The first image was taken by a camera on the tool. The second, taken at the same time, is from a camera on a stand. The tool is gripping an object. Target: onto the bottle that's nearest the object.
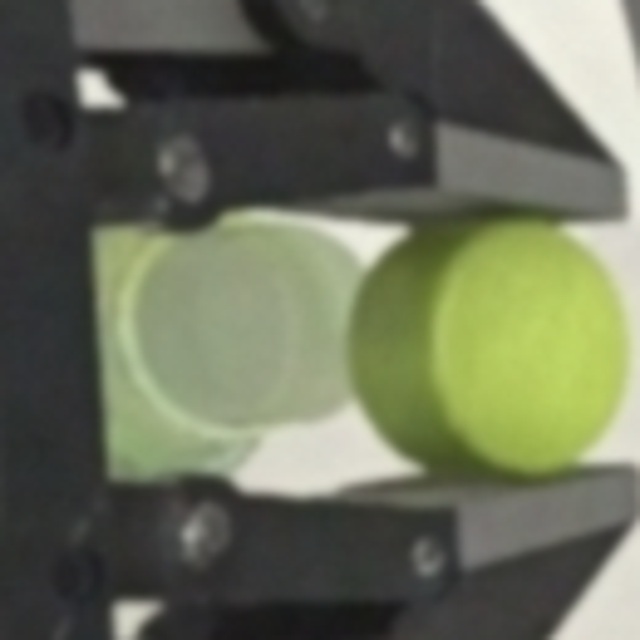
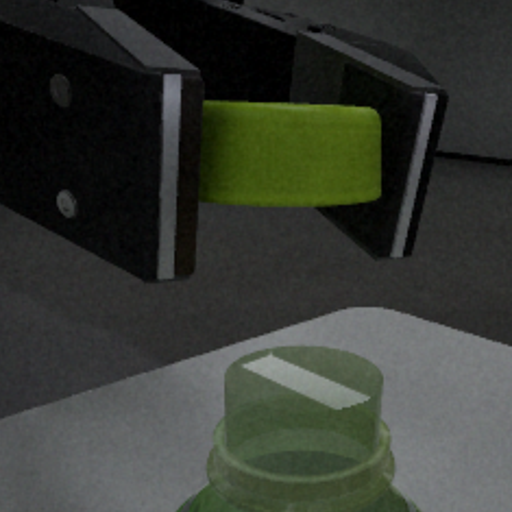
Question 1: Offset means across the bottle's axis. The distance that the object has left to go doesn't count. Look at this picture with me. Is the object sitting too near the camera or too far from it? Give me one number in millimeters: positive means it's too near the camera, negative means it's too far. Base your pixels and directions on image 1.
+2.0 mm

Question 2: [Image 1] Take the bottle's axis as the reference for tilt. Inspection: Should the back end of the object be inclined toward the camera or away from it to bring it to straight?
The back end should be inclined 3° away from the camera.

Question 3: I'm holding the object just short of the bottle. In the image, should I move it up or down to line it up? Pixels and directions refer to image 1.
up

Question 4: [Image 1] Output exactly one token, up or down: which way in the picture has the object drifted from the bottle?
down

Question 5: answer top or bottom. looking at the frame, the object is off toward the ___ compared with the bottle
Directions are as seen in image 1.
bottom
